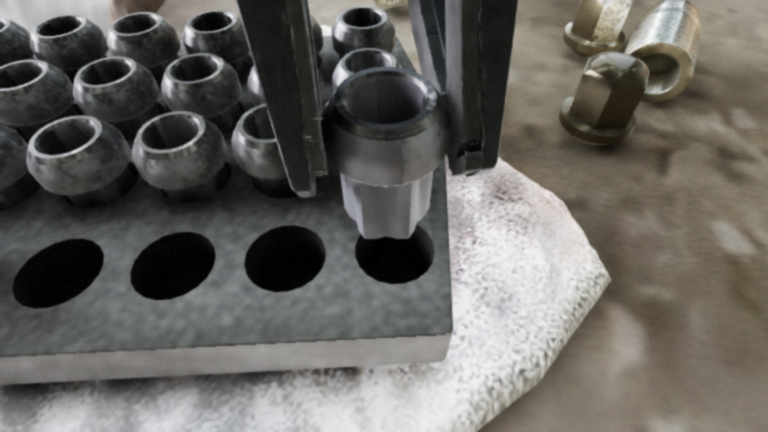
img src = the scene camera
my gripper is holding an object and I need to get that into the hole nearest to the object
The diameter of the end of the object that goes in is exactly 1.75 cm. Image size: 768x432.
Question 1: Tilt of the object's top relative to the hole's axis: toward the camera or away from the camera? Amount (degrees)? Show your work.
If it were straight, the object would be seen about 40° from end-on
It's seen about 39° from end-on
Its top leans 40 - 39 = 1° toward the camera, so its lower end points away from the camera
=> toward, 1°
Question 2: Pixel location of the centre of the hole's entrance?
[394, 249]
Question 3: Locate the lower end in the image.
[386, 209]
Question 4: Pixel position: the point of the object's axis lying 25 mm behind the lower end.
[385, 112]
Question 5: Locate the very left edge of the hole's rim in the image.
[354, 250]
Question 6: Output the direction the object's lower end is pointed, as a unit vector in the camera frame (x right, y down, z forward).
[0.01, 0.62, 0.79]
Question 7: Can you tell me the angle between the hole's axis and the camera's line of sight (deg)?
35°
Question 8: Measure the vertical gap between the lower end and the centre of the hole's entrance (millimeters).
14.1 mm
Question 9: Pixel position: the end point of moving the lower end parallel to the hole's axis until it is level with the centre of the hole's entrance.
[387, 249]
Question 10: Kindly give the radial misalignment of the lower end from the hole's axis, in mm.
1.7 mm
